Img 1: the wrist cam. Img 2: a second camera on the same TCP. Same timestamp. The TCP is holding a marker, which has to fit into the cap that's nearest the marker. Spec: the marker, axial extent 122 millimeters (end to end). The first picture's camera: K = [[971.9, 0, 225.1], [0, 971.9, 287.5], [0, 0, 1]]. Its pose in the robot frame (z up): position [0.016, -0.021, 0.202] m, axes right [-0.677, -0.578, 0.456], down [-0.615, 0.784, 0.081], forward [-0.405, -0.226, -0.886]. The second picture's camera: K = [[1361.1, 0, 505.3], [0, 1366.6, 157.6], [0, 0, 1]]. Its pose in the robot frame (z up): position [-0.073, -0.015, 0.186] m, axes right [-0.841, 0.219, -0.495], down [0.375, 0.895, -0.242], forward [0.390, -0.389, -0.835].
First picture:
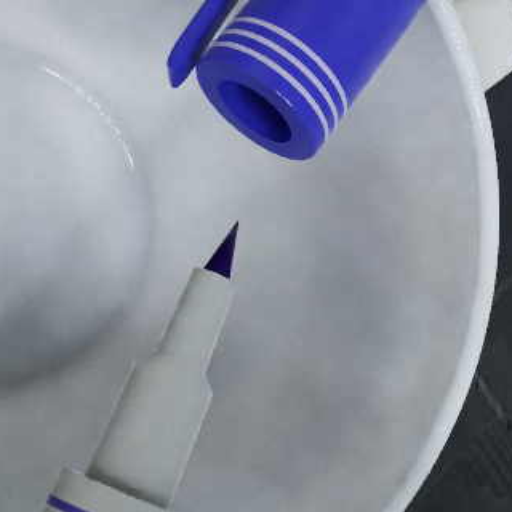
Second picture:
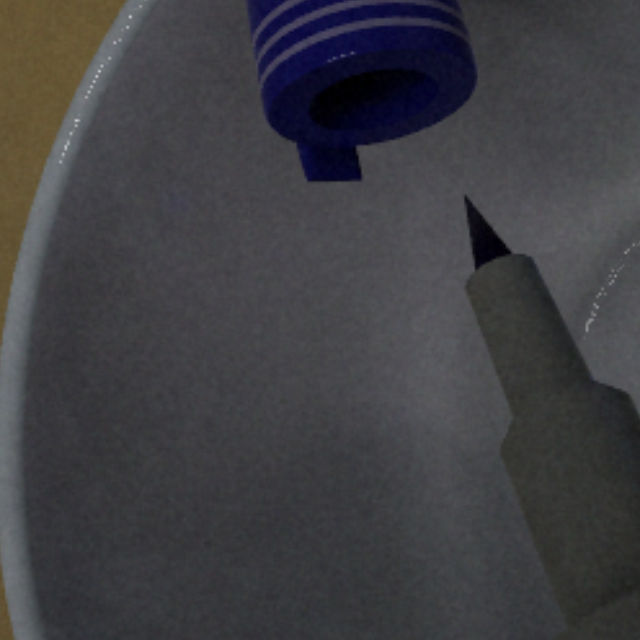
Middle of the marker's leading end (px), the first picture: [239, 218]
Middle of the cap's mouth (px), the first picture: [254, 111]
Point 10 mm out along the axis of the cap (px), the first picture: [205, 174]
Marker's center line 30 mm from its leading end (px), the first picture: [143, 450]
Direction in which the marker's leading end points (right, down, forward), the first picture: [0.37, -0.91, 0.20]
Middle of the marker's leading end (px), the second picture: [463, 192]
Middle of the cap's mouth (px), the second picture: [373, 100]
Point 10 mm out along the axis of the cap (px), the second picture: [397, 210]
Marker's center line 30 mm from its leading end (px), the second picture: [619, 546]
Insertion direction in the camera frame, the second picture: [-0.23, -0.90, 0.37]
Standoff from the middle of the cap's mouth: 11.3 mm
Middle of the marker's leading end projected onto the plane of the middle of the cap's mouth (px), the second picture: [433, 66]
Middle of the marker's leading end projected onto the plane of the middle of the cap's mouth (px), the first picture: [292, 148]

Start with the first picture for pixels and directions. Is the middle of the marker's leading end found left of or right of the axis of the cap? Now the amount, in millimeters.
Right, 6.4 mm

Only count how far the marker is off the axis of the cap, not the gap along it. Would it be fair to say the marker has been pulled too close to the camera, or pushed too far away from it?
pushed

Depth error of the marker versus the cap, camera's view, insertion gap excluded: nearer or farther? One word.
farther

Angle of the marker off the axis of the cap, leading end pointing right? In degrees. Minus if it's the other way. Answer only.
-14

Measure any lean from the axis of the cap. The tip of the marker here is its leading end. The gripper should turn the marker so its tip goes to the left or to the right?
So the tip goes to the right.
